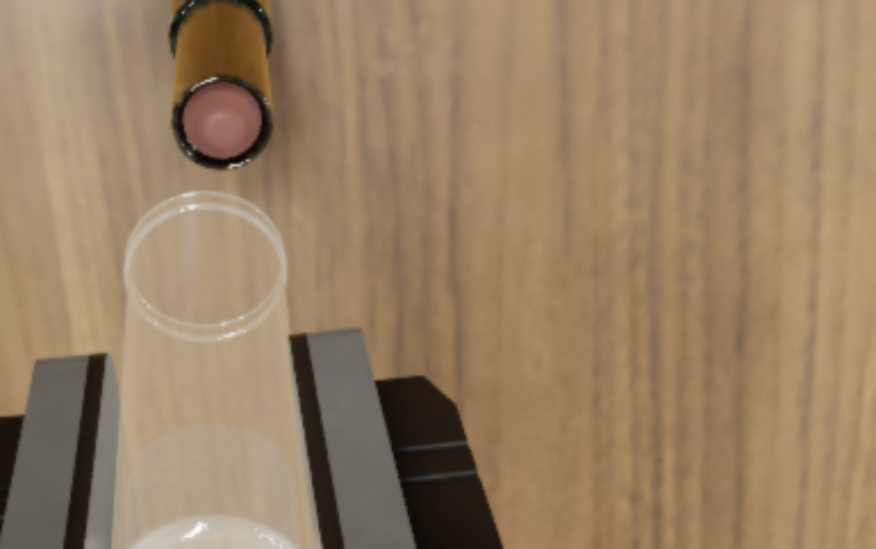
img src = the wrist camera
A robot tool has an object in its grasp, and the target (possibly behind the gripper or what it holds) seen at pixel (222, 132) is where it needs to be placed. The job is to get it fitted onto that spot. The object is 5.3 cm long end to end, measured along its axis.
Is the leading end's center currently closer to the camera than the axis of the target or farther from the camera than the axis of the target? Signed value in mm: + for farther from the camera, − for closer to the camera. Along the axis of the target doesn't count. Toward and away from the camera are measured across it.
-4

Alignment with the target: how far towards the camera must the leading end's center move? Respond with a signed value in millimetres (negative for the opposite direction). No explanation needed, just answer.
-4

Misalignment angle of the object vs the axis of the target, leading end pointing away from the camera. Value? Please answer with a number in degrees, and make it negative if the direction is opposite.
-5

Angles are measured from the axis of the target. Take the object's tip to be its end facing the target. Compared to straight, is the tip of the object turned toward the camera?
Yes

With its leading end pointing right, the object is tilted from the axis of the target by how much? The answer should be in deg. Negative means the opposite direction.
-1
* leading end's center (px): (205, 260)
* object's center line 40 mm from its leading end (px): (211, 498)
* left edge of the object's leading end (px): (125, 261)
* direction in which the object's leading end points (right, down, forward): [0.00, -0.52, 0.85]
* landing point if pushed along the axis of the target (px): (206, 104)
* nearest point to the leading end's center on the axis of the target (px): (225, 293)
